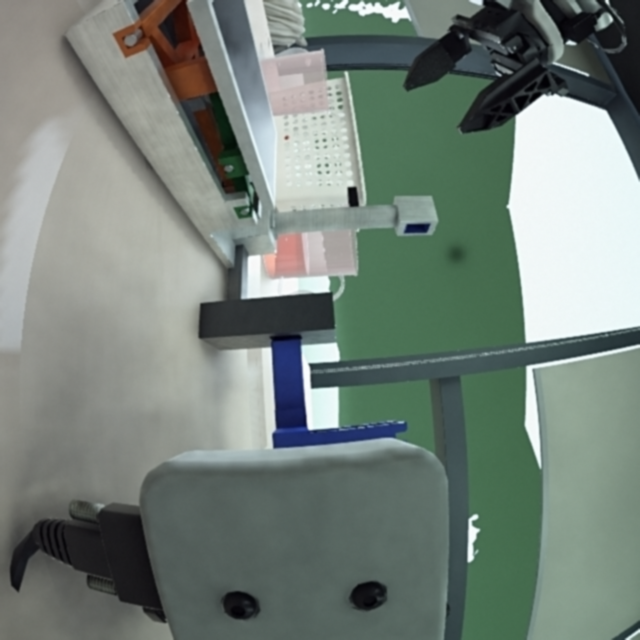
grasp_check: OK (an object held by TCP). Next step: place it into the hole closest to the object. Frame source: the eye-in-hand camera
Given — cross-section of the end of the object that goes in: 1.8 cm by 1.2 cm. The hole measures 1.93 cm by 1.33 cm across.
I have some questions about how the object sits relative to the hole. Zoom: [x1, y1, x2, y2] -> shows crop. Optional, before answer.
[210, 320, 340, 450]
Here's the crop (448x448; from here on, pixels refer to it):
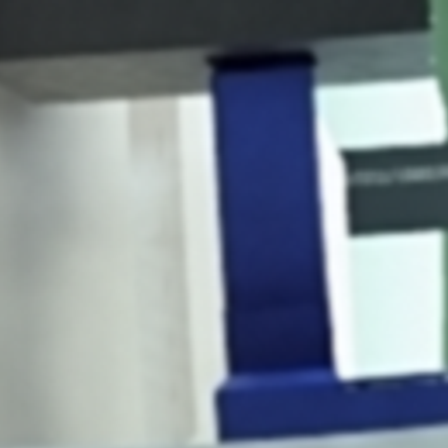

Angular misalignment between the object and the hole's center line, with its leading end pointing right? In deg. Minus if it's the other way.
-1.4

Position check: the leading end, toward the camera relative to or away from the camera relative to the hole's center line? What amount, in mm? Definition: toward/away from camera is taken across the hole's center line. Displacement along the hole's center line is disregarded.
Can't tell exactly from this view: probably between 2.0 mm toward and 9.0 mm away. I'd look again from closer, or from another side.

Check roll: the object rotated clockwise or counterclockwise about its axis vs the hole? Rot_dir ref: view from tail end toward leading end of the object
Clockwise
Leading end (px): (262, 72)
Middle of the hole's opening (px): (262, 62)
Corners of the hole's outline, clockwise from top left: (201, 56), (311, 49), (319, 66), (216, 73)
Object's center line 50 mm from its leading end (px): (281, 357)
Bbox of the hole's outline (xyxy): [201, 49, 319, 73]
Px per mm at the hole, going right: 5.6
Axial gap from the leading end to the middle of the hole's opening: 1.9 mm
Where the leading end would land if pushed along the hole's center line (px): (262, 62)
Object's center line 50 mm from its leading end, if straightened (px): (274, 357)
